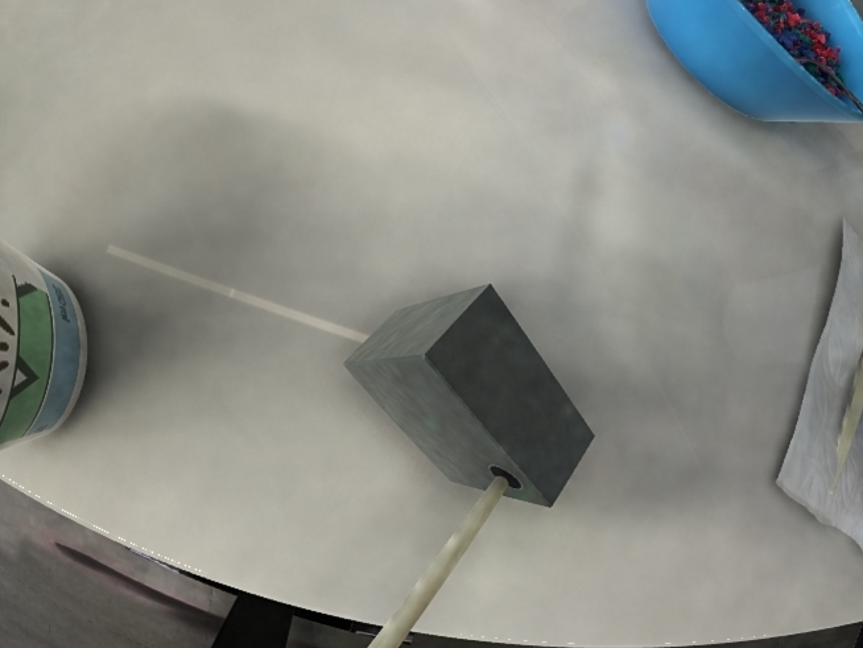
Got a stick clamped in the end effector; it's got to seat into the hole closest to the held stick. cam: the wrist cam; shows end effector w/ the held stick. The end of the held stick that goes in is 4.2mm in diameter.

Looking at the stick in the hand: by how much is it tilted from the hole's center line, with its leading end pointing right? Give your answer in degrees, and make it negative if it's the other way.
-1
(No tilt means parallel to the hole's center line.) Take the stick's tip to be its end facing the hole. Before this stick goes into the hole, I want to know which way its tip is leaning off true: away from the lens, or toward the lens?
Away from the lens
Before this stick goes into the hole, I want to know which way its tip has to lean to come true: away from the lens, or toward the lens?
Toward the lens
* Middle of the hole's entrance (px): (505, 477)
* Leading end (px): (503, 479)
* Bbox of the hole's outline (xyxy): [490, 466, 521, 488]
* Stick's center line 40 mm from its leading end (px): (404, 618)
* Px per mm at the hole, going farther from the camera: 1.3
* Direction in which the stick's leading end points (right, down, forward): [0.49, -0.57, 0.66]
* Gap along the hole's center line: 0.7 mm
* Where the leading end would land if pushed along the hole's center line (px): (504, 477)
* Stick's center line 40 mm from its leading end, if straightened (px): (401, 619)
